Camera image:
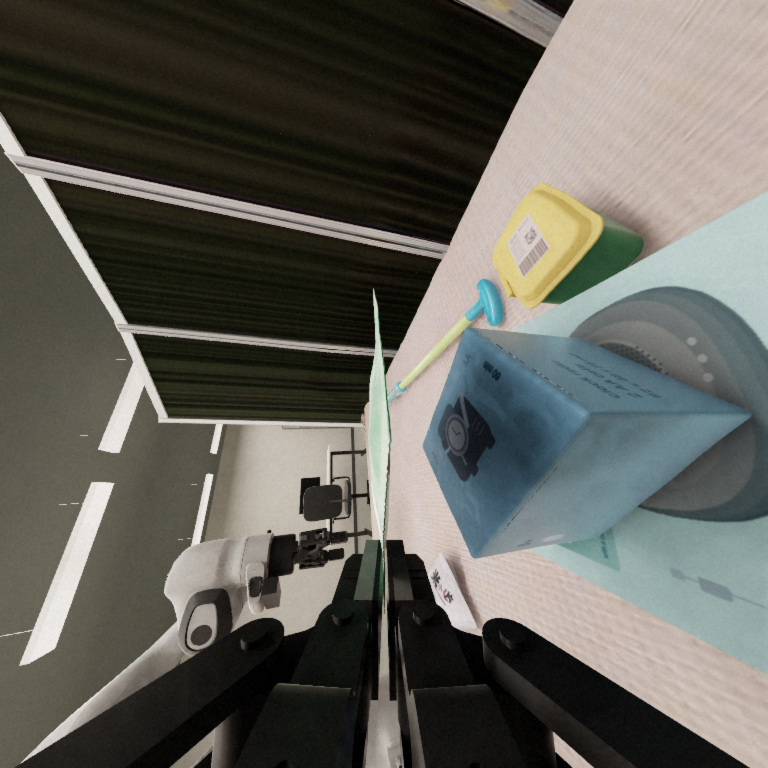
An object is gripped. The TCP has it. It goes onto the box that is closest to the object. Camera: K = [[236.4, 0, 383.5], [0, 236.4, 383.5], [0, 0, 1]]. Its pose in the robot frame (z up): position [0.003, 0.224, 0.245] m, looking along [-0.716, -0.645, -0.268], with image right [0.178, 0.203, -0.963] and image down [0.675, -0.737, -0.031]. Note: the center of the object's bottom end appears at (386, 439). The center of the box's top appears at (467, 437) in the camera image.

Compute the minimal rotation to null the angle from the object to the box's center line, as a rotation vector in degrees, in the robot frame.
[-11, 8, 0]

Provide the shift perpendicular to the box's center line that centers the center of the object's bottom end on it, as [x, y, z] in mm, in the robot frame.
[0.8, 0.6, 0.0]

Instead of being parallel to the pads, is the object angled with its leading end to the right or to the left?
Right

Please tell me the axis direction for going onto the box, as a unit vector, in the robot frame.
[0.00, 0.00, -1.00]

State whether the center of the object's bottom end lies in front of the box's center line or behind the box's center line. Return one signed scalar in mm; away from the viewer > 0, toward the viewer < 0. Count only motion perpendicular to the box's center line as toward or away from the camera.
0.9

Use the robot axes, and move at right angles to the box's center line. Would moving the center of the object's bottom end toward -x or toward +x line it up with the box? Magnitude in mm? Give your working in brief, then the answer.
Move toward the bottom of the picture ≈ 0.3 mm, along [0.83, -0.56, 0.00]
Move away from the viewer ≈ -0.9 mm, along [-0.56, -0.83, 0.00]
x: 0.3 × 0.83 + -0.9 × -0.56 = 0.8 mm
Answer: 0.8 mm +x

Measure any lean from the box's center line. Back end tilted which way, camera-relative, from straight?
Away from the camera.

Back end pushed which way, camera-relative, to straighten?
Toward the camera.

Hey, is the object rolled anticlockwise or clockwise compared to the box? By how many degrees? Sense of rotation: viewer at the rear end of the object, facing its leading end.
1° clockwise

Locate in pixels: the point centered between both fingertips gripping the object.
(384, 575)

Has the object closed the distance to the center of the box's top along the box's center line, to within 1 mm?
No

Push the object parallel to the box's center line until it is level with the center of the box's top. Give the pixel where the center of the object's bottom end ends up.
(466, 437)

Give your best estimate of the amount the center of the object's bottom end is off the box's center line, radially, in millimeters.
1.0
